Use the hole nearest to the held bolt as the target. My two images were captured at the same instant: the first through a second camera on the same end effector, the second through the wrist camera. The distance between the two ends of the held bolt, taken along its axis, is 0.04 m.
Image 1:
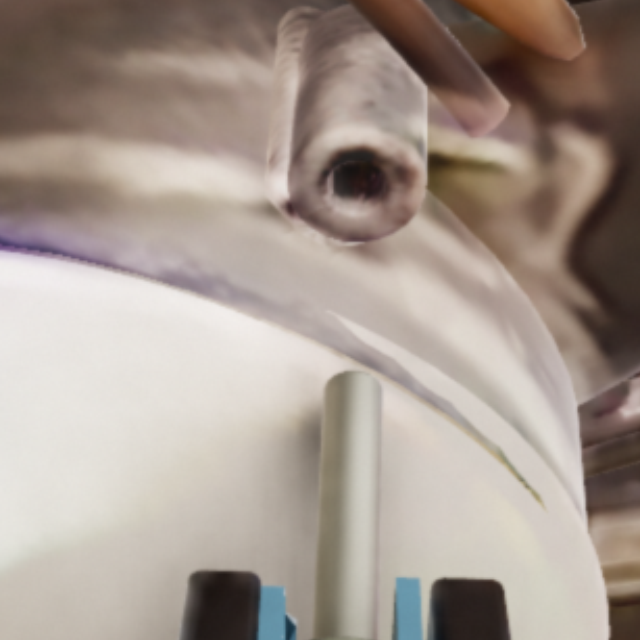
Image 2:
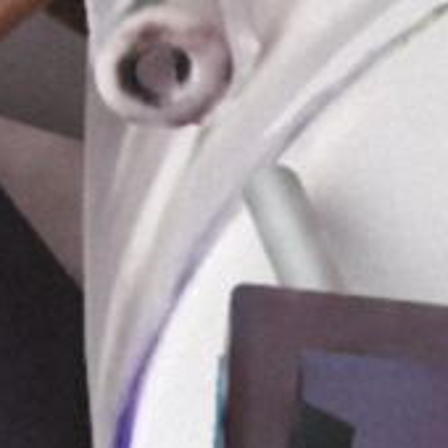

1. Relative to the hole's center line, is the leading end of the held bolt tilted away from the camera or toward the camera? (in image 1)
toward
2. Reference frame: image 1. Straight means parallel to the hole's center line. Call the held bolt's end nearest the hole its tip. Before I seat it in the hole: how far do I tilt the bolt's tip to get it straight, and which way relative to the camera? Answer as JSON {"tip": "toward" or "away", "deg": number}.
{"tip": "away", "deg": 6.6}
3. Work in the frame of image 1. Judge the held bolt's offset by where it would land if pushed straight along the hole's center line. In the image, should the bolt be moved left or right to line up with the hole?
Left
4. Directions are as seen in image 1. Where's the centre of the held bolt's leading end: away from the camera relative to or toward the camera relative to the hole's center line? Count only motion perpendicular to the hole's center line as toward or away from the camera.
away
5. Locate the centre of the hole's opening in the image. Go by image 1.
(356, 188)
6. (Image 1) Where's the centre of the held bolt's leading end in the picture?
(353, 386)
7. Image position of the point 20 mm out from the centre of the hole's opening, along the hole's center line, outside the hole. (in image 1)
(346, 307)
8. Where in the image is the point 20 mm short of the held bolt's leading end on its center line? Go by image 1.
(348, 546)
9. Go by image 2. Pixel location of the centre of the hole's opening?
(165, 74)
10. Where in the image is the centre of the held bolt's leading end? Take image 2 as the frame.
(270, 186)
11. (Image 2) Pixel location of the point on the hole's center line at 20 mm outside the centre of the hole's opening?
(181, 180)
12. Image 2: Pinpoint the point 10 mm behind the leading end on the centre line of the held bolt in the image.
(296, 245)
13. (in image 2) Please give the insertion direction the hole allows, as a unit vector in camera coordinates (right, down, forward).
[-0.15, -0.55, 0.82]
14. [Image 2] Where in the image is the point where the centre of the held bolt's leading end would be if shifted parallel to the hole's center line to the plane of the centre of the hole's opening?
(244, 69)
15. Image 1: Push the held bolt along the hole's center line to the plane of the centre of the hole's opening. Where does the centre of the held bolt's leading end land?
(363, 253)
